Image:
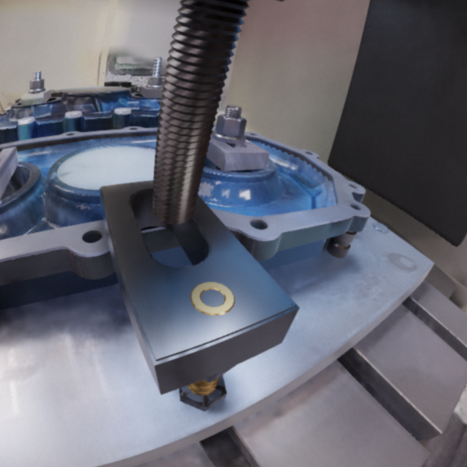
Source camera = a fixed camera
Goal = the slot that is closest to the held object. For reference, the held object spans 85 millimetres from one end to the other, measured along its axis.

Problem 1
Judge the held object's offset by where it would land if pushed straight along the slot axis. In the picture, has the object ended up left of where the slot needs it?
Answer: No
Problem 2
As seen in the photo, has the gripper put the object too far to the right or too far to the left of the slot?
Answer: It has put it too far to the right.
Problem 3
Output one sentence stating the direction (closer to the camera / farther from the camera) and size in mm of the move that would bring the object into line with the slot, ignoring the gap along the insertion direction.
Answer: Move it 1.3 mm closer to the camera.
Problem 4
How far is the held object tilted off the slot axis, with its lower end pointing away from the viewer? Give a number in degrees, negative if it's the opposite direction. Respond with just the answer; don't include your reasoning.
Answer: 17
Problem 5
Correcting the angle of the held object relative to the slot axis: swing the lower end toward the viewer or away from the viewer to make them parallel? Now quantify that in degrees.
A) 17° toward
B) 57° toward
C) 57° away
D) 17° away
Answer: A
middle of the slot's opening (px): [165, 220]
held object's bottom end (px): [173, 207]
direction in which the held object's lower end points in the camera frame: [-0.30, 0.63, 0.72]
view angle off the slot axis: 58°
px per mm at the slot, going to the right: 2.8
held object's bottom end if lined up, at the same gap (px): [165, 209]
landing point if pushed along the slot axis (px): [172, 218]
